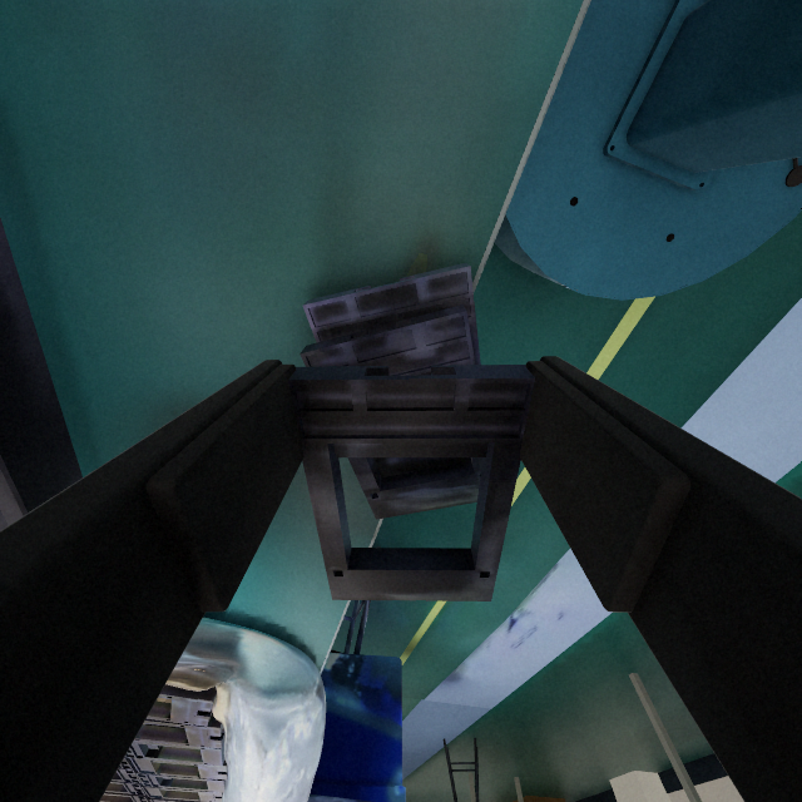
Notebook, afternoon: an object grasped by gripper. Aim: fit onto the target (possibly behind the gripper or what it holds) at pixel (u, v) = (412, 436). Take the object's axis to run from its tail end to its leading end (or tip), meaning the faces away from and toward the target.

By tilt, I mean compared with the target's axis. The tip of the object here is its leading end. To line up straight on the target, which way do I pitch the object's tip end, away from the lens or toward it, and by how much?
Toward the lens, 2°
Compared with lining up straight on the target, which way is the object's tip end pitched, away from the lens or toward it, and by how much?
Away from the lens, 2°
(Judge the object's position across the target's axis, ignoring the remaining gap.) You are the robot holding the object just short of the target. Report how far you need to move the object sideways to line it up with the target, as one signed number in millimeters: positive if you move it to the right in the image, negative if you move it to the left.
+0.9 mm
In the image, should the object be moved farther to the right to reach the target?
Yes
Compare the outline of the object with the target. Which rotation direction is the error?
Clockwise
